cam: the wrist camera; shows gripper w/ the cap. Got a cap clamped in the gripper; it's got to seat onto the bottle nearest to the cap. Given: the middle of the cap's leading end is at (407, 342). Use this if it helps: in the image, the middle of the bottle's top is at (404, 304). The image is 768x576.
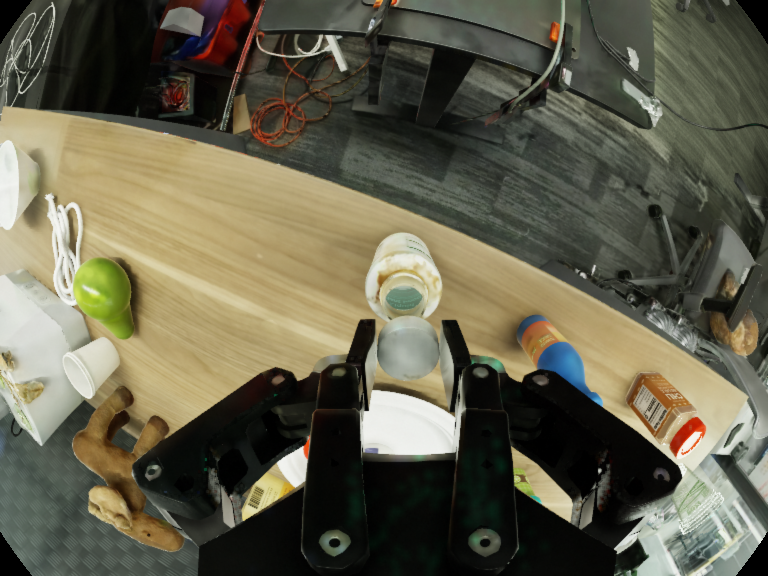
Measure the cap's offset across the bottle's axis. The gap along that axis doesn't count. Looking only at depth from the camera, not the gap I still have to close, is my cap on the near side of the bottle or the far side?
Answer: It's on the far side.
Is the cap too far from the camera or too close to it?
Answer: Too far from the camera, by 12.0 mm.
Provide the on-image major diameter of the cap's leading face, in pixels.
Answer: 60
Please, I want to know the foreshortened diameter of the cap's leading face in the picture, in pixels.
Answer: 53
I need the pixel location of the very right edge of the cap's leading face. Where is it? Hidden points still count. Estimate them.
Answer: (438, 341)
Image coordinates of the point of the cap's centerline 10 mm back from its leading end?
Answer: (408, 354)
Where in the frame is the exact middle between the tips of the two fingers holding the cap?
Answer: (408, 338)
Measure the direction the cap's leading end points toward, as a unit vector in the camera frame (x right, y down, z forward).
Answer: [0.05, -0.32, 0.94]
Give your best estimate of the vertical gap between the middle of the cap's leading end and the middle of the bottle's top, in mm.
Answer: 15.8
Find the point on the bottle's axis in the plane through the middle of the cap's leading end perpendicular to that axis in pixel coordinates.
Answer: (404, 318)
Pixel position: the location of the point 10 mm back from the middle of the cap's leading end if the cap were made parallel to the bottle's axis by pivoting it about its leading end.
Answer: (408, 354)
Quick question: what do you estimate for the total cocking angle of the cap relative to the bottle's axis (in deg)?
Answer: 0
